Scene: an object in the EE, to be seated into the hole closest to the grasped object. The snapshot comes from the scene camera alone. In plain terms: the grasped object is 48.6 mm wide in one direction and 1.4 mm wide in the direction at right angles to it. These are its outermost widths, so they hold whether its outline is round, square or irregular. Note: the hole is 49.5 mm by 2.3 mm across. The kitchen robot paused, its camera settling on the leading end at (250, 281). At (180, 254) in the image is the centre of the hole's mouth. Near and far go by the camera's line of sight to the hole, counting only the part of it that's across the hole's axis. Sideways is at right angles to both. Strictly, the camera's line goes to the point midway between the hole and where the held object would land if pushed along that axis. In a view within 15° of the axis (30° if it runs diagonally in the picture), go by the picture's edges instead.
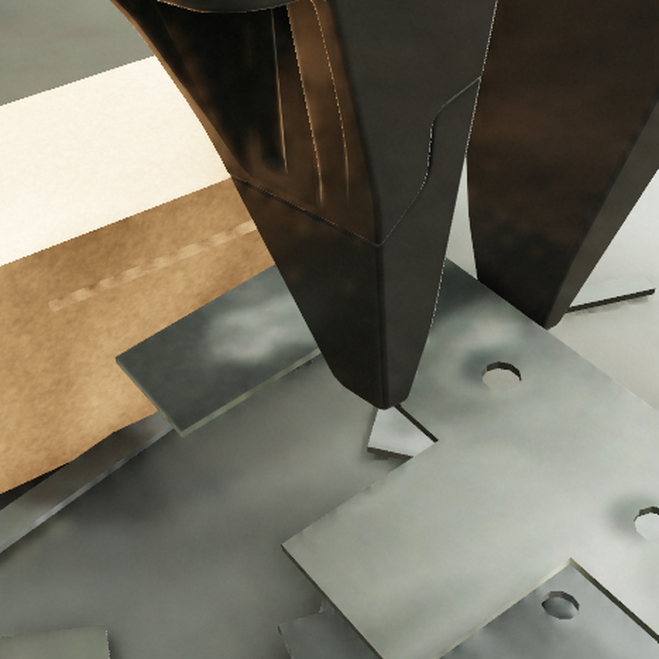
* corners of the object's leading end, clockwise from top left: (114, 357), (375, 205), (375, 212), (116, 363)
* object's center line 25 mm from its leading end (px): (357, 378)
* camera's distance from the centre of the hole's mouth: 19.1 cm
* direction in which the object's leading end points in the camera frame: [-0.51, -0.54, 0.67]
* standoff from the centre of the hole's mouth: 18.8 mm
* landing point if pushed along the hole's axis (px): (182, 224)
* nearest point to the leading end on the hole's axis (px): (246, 313)
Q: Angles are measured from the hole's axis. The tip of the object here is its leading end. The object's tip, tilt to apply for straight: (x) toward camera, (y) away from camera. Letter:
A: y
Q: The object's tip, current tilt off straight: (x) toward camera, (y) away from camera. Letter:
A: x
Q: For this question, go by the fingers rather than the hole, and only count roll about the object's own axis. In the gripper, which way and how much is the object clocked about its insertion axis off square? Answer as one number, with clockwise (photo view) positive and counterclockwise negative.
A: -9.5°
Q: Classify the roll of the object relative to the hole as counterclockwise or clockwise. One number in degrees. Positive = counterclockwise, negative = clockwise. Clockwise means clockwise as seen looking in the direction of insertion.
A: 9.2
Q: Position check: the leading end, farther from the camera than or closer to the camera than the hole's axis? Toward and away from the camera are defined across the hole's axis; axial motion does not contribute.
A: closer
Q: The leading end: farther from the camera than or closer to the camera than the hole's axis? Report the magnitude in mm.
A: 4.4 mm closer
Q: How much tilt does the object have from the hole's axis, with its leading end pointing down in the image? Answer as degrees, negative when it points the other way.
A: -1.0
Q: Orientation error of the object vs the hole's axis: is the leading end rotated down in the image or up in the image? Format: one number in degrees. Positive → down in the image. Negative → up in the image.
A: -1.0
